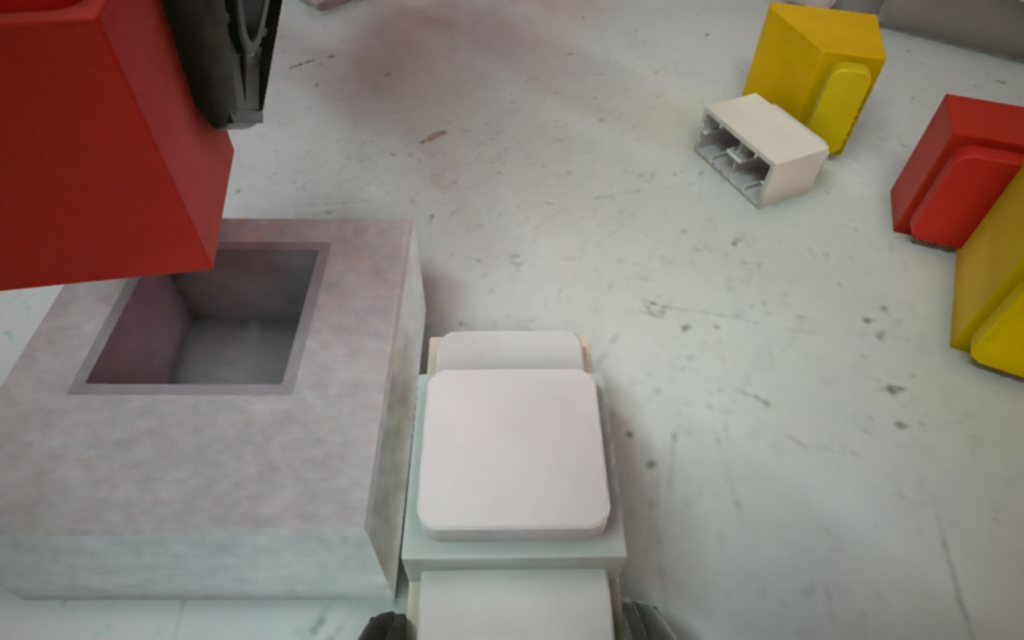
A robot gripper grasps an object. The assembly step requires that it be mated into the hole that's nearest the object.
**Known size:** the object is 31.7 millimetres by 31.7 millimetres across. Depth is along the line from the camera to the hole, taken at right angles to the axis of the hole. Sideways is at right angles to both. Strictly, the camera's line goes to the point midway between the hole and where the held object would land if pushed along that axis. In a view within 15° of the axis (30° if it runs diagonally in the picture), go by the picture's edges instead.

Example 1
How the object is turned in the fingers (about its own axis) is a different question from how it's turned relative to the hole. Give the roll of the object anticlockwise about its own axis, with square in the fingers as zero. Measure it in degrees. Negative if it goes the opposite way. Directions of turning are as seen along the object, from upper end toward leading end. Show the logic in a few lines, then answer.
Across its leading end, its midline runs from (21, 222) to (225, 204)
Square in the fingers, that would run from (28, 211) to (221, 215)
So it's rolled about 10° anticlockwise
=> 10

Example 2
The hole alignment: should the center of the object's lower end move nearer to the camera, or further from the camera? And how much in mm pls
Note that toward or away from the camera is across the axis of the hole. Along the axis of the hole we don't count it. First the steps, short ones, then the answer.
Leading end at (125, 213), hole at (212, 310)
Gap along the axis ≈ 19.0 mm
Pushed straight in, it lands at (170, 291)
Its miss has a component of 33.9 px further from the camera
Scale that way ≈ 3.7 px/mm
Offset = 33.9 / 3.7 = 9.2 mm
=> Nearer, 9.2 mm

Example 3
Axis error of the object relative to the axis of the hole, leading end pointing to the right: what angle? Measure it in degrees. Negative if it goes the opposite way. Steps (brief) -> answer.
Leading end at (125, 213)
30 mm back along its center line: (25, 33)
If it were straight, that would be at (22, 34)
The difference has a component of 3.2 px to the right
At about 8.76 px/mm, that's 3.2 / 8.76 = 0.4 mm
Its upper end leans asin(0.4 / 30) = 1° that way, so its leading end points to the left
=> -1

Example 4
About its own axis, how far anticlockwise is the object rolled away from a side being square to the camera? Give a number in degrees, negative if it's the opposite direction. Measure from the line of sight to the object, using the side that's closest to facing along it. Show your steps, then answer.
Across its leading end, its midline runs from (21, 222) to (225, 204)
Square to the camera, that would run from (18, 251) to (219, 179)
So it's rolled about 27° clockwise
=> -27

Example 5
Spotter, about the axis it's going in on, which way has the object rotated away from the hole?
Counterclockwise

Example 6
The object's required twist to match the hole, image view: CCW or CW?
CW
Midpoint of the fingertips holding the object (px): (109, 118)
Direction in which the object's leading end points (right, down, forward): [-0.02, 0.65, 0.76]
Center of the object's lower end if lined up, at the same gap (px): (172, 232)
